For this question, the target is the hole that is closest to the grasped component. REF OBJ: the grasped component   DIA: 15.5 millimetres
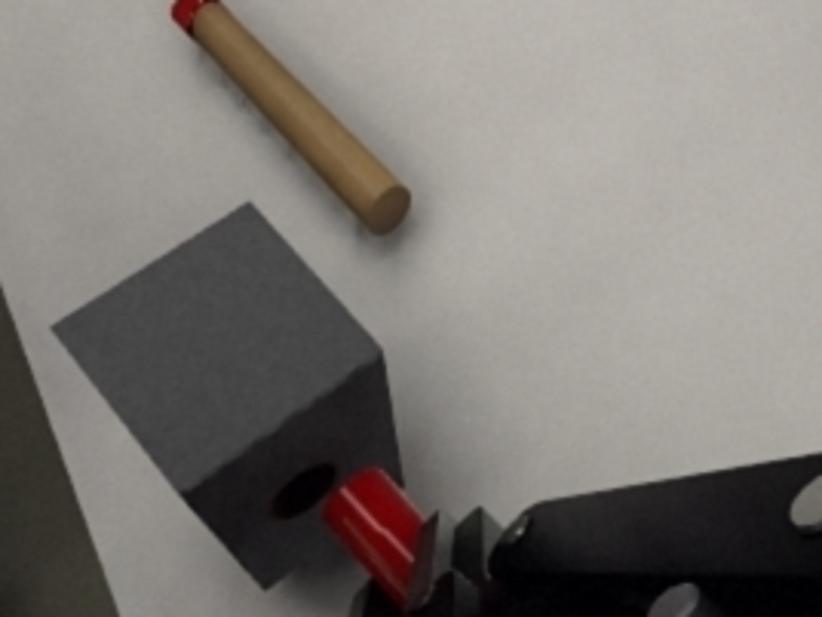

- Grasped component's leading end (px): [352, 493]
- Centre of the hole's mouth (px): [304, 492]
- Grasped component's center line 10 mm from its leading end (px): [383, 530]
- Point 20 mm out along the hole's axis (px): [362, 564]
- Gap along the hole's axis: 8.0 mm
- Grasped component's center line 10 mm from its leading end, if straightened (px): [382, 530]
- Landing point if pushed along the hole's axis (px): [328, 465]
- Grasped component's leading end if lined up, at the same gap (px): [327, 520]
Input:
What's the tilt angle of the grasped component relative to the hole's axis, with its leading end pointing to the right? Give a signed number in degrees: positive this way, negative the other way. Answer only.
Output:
-1
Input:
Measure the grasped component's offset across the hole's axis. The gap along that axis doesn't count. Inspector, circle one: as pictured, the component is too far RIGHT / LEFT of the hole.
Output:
Right
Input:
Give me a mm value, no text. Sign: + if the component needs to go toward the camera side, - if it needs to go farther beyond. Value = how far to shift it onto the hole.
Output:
-2.6
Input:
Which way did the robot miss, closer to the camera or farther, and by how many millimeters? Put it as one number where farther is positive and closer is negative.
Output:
-2.6 mm
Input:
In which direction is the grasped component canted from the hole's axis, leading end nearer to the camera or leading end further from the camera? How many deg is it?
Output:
3 deg nearer
